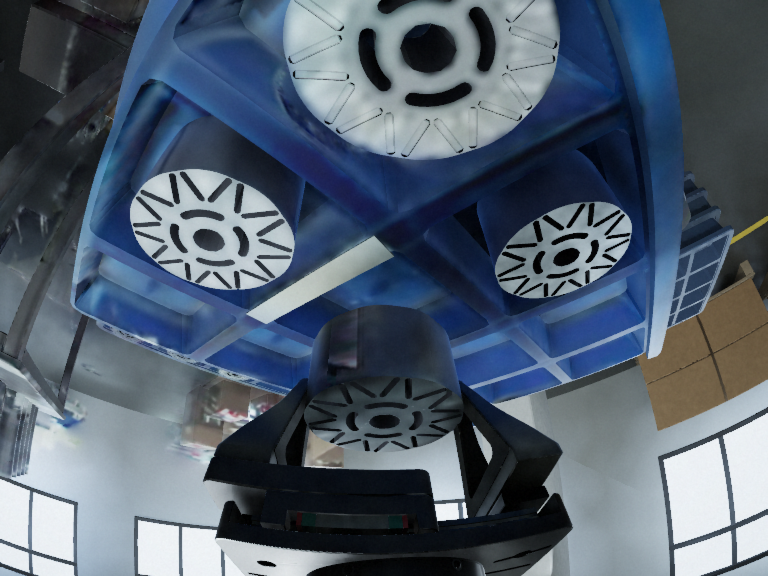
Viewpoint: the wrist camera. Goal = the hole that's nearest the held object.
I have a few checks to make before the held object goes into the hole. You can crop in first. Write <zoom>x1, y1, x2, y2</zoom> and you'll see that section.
<zoom>40, 30, 500, 490</zoom>
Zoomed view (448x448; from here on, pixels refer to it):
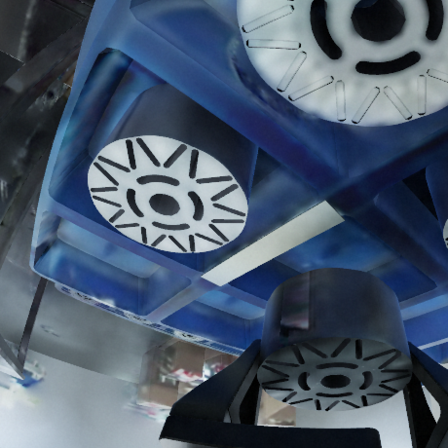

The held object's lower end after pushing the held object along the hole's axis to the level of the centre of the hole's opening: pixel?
(330, 271)

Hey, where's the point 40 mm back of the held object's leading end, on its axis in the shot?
(335, 380)

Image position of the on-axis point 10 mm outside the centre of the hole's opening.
(338, 300)

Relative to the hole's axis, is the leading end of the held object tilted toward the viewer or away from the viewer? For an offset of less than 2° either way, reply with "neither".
away

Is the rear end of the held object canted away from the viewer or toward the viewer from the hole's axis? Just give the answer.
toward

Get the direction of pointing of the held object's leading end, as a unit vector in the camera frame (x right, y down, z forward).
[-0.04, -0.63, 0.77]

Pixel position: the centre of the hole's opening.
(337, 286)

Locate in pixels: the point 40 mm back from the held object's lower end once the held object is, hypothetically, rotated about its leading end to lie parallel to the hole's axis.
(335, 388)

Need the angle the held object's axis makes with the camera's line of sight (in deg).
51°

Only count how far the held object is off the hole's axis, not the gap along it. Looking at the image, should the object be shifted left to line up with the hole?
No

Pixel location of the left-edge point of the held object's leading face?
(266, 319)

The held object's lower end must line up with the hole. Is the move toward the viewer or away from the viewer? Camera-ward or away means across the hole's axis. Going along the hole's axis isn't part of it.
away

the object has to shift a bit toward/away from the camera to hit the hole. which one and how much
away, 20 mm

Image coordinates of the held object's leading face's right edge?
(399, 312)

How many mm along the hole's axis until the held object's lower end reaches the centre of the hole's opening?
29 mm

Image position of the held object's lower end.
(332, 317)
